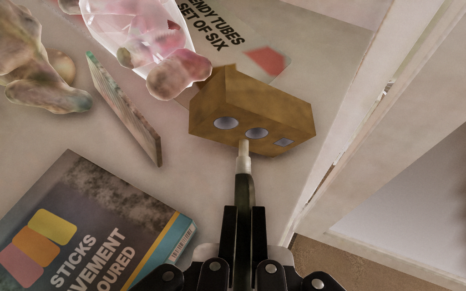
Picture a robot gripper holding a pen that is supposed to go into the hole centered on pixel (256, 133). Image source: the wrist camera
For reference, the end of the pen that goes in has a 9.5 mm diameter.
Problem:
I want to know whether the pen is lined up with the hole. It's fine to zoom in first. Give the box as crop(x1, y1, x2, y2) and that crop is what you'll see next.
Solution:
crop(190, 80, 290, 180)
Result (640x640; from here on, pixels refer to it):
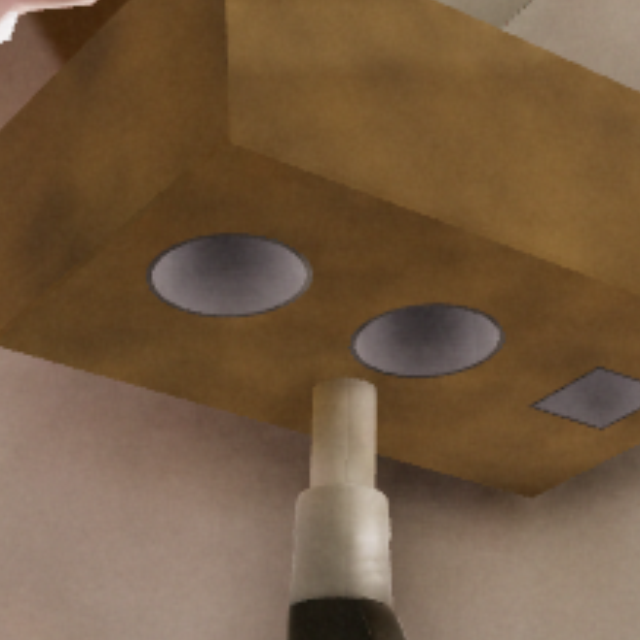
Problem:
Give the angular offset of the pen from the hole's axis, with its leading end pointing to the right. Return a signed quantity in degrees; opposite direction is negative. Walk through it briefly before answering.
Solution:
Leading end at [344, 387]
20 mm back along its center line: [343, 586]
If it were straight, that would be at [355, 579]
The difference has a component of 13.1 px to the left
At about 10.79 px/mm, that's 13.1 / 10.79 = 1.2 mm
Its tail end leans asin(1.2 / 20) = 3° that way, so its leading end points to the right
Answer: +3
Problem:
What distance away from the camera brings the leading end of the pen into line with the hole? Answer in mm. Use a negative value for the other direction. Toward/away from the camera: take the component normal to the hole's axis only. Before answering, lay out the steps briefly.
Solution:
Leading end at [344, 387], hole at [426, 342]
Gap along the axis ≈ 2.3 mm
Pushed straight in, it lands at [343, 366]
Its miss has a component of 19.0 px further from the camera
Scale that way ≈ 4.88 px/mm
Offset = 19.0 / 4.88 = 3.9 mm
Answer: -3.9
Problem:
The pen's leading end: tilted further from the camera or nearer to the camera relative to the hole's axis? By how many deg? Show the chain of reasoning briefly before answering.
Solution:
If it were straight, the pen would be seen about 63° from end-on
It's seen about 69° from end-on
Its tail end leans 69 - 63 = 6° further from the camera, so its leading end points nearer to the camera
Answer: Nearer, 6°
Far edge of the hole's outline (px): [427, 375]
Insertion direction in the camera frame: [-0.03, -0.90, 0.44]
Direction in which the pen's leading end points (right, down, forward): [0.02, -0.94, 0.35]
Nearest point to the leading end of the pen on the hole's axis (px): [428, 363]
